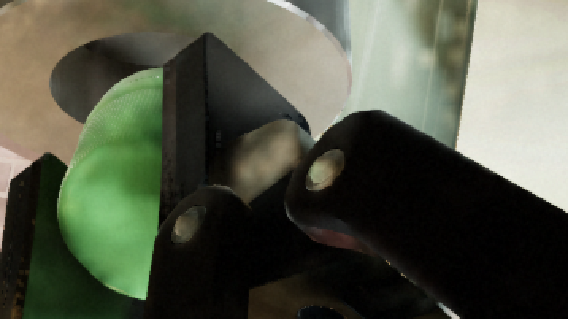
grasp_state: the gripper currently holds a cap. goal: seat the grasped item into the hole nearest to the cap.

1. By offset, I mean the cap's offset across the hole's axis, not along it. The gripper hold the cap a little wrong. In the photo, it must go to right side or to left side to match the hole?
Left side

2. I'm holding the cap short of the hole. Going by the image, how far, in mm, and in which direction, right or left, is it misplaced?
3 mm, right

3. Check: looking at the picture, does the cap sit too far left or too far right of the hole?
Too far right

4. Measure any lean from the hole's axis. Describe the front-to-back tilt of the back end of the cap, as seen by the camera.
Leaning toward the camera

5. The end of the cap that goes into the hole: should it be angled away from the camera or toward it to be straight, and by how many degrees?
Toward the camera, 33.6°

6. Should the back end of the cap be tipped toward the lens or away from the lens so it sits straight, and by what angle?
Away from the lens, 33.6°

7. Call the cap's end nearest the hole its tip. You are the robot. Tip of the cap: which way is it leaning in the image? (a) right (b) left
a
